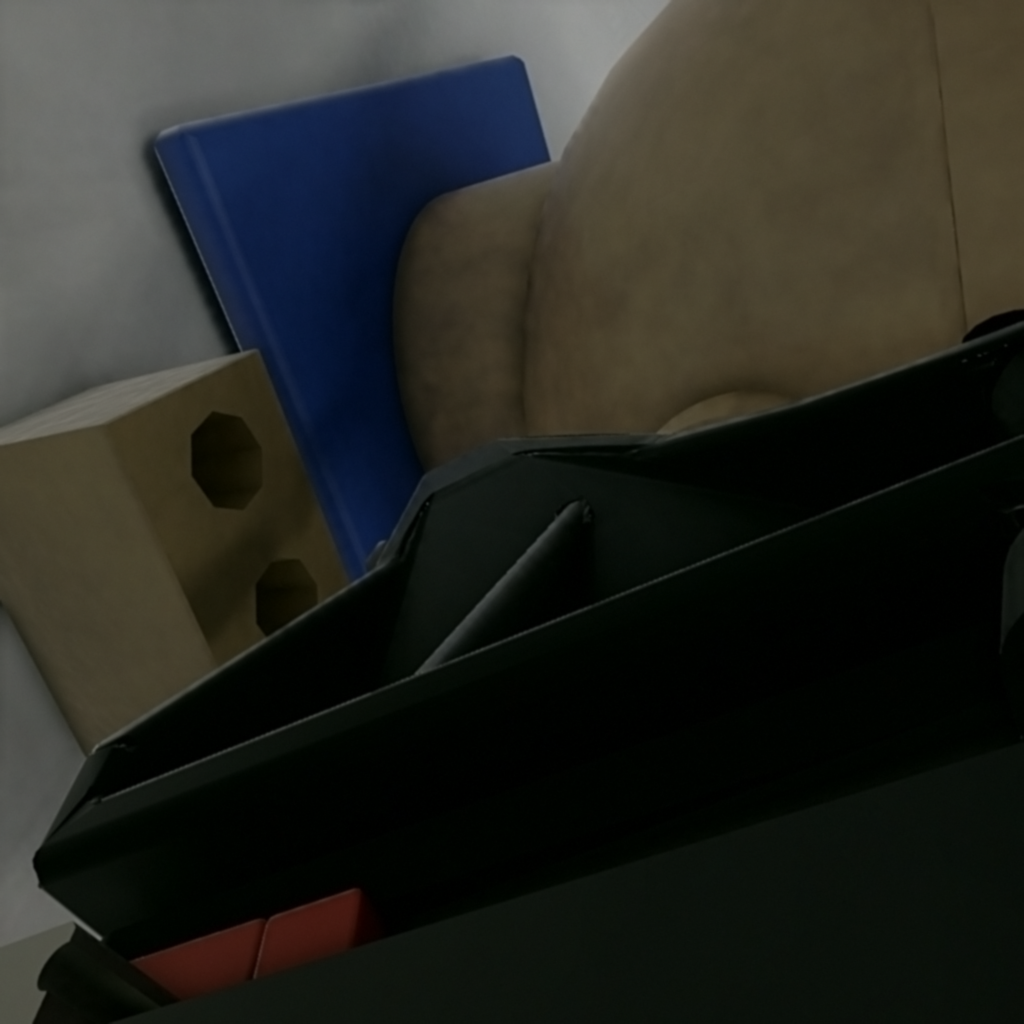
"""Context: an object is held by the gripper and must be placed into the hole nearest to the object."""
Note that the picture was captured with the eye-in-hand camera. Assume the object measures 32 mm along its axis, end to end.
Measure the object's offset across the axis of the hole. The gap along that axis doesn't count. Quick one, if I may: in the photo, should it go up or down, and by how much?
Down, 4.3 mm
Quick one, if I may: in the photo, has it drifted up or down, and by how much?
Up, 4.3 mm
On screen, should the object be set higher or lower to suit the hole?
lower
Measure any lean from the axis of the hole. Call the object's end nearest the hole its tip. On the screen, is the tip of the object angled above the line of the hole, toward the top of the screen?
No
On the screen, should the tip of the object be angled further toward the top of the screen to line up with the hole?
Yes
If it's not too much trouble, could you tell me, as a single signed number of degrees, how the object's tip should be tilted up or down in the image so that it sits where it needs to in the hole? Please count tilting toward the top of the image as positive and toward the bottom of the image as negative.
+10°
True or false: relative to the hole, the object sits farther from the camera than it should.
True
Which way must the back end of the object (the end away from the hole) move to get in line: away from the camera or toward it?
Away from the camera
